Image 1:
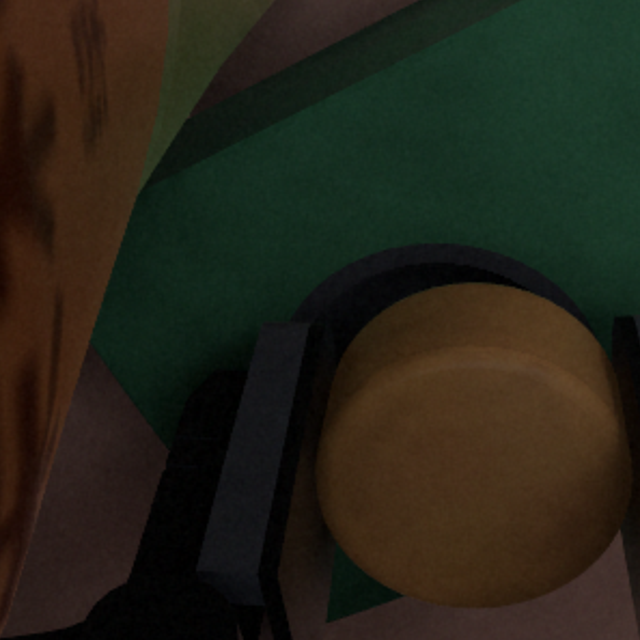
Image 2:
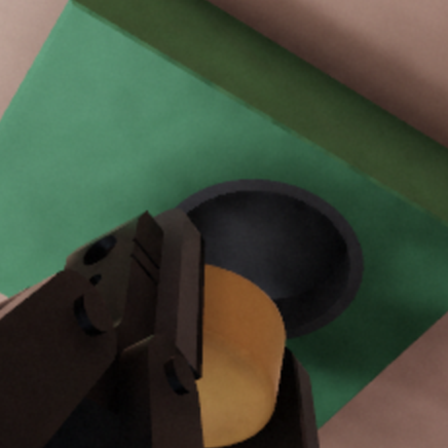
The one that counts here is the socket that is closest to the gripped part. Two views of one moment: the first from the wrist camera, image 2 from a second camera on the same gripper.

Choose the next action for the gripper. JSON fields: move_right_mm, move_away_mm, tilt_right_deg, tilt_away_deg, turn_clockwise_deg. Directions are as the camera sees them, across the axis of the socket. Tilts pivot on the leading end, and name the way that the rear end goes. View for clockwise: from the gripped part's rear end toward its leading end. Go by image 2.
{"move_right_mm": 9.0, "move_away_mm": -1.4, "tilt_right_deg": 3, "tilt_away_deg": -3, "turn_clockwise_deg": 0}
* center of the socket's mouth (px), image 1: (439, 391)
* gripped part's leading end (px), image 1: (475, 409)
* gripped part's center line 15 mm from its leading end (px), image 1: (475, 484)
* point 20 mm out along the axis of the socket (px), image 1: (436, 489)
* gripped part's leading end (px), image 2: (201, 322)
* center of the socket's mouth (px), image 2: (257, 264)
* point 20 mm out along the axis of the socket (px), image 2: (250, 338)
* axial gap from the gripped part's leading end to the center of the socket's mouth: 16.3 mm
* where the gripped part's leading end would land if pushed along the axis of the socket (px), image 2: (211, 263)
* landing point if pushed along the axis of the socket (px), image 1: (473, 335)
